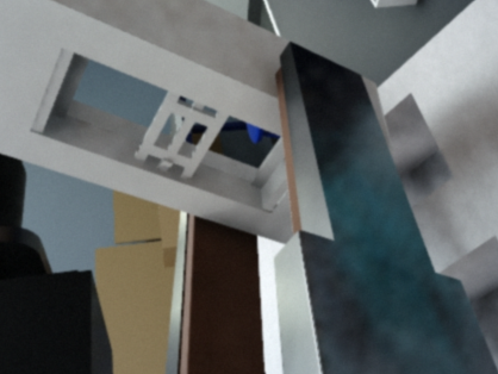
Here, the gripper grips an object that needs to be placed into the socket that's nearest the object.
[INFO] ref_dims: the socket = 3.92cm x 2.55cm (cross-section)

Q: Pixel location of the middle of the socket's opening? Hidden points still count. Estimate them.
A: (372, 179)
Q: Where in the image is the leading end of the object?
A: (342, 170)
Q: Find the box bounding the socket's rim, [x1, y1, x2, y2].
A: [305, 92, 458, 264]
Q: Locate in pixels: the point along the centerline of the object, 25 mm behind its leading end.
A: (245, 131)
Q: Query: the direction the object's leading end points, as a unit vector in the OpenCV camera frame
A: [0.85, 0.34, 0.40]
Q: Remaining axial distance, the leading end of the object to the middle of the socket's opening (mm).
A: 13.6 mm
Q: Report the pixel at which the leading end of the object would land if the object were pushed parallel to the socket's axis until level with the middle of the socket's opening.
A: (378, 183)
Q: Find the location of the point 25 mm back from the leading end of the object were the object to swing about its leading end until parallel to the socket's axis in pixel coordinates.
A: (262, 140)
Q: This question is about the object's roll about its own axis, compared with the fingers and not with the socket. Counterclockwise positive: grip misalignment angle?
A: +3°
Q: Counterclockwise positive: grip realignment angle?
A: -3°
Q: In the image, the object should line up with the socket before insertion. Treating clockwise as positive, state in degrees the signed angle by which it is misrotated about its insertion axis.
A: -3°
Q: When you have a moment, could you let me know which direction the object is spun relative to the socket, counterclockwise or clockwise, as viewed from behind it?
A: Counterclockwise
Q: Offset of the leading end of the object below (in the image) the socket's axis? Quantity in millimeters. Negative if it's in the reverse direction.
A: 0.5
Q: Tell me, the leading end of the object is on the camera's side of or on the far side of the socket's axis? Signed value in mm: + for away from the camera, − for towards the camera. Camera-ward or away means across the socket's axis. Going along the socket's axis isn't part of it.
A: -2.0
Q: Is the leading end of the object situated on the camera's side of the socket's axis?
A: Yes
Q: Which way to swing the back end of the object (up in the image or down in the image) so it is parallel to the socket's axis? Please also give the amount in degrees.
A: 1 degree down
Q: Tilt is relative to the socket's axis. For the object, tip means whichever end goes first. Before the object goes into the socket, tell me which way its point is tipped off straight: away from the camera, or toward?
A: Toward
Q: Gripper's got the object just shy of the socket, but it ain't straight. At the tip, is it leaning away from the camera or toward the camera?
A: Toward
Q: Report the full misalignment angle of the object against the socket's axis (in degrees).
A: 19
